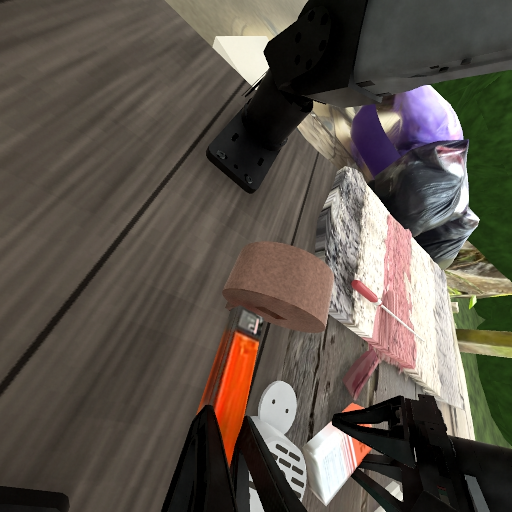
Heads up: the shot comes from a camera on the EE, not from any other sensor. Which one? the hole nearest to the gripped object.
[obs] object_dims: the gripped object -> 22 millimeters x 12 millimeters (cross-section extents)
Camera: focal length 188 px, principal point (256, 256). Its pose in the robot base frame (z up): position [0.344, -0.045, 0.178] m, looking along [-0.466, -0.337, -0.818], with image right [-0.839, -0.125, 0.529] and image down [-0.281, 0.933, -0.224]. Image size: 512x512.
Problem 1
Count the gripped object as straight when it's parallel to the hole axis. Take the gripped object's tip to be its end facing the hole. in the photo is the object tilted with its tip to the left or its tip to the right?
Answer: left
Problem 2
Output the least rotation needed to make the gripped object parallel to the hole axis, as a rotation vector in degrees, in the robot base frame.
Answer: [-13, 3, 1]
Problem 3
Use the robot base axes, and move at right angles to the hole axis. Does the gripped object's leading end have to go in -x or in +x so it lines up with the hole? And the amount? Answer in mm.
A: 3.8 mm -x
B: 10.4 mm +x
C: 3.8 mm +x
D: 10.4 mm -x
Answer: D
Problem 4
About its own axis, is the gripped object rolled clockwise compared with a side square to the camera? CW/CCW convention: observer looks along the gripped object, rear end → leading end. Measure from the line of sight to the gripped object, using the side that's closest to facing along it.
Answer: yes
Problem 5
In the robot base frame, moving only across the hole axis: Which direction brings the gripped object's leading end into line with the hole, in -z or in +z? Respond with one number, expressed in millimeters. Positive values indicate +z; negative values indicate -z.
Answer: 11.8
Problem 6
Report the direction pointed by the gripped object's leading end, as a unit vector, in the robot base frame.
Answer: [-0.27, -0.94, -0.23]
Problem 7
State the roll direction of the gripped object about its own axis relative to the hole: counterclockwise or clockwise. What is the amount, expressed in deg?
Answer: clockwise, 1°
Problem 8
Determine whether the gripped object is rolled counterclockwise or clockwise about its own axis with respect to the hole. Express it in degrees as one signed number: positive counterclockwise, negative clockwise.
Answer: -1
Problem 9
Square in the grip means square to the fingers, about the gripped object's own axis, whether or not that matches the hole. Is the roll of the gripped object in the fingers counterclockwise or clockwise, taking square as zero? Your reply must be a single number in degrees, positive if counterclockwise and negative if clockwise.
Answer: 0
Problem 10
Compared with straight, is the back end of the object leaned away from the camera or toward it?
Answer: Toward the camera
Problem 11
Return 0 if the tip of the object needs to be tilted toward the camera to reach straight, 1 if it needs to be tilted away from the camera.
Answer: 0
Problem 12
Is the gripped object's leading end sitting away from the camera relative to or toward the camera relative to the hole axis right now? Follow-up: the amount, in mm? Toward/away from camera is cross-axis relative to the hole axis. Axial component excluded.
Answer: Unclear from this view: somewhere between 5.0 mm toward and 9.0 mm away. A closer look or another angle would help.
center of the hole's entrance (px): (270, 313)
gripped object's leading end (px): (247, 313)
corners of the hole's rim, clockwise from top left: (253, 306), (263, 306), (287, 319), (276, 319)
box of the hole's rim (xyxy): [253, 306, 287, 319]
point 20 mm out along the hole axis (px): (261, 342)
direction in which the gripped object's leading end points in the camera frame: [0.22, -0.75, 0.63]
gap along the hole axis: 5.0 mm
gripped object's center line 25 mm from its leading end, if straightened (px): (234, 349)
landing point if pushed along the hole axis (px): (250, 306)
